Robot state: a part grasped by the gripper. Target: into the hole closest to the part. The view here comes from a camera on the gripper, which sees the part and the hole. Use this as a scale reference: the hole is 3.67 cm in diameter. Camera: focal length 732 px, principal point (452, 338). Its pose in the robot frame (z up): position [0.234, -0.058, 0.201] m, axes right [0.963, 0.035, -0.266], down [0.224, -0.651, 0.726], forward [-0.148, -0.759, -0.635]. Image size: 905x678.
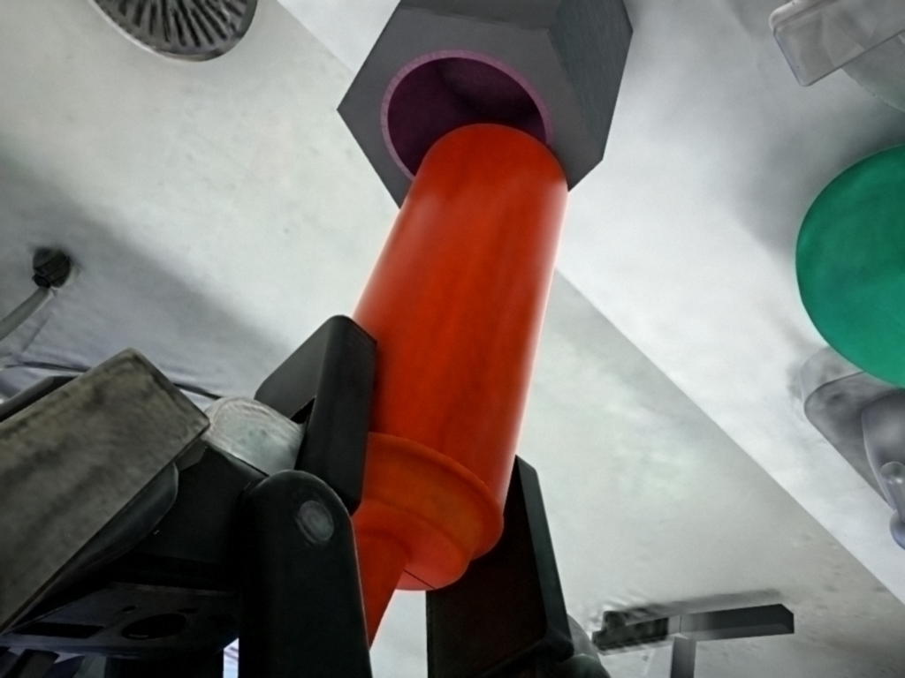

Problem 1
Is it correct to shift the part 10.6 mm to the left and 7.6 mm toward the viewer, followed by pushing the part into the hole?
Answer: Not yet. Tilt the part's rear end 3 degrees away from the viewer, pivoting on its leading end. Then make that move, and push it straight in.
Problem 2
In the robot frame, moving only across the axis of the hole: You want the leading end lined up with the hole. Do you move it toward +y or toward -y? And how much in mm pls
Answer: +y, 10.2 mm
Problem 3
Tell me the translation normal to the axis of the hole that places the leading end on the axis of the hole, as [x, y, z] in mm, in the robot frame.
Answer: [-8.2, 10.2, 0.0]
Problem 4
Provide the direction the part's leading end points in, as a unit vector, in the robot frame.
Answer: [-0.04, -0.05, -1.00]
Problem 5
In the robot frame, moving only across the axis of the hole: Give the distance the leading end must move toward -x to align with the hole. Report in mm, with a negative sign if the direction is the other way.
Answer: 8.2
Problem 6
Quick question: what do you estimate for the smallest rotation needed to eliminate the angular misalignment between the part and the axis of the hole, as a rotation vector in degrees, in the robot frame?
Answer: [3, -3, 0]
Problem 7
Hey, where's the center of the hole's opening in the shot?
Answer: (465, 135)
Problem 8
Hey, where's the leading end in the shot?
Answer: (492, 190)
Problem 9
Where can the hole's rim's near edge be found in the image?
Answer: (492, 65)
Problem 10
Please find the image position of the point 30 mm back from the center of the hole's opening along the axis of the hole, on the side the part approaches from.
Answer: (426, 218)
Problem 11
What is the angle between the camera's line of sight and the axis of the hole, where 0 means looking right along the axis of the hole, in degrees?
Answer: 36 degrees
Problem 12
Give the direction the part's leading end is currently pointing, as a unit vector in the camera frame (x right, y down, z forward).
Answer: [0.22, -0.70, 0.68]
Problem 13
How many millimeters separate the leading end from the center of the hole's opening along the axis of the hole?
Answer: 4.4 mm
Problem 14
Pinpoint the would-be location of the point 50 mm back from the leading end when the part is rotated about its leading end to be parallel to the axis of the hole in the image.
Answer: (430, 350)
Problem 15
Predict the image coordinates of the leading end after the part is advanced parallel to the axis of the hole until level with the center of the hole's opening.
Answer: (497, 179)
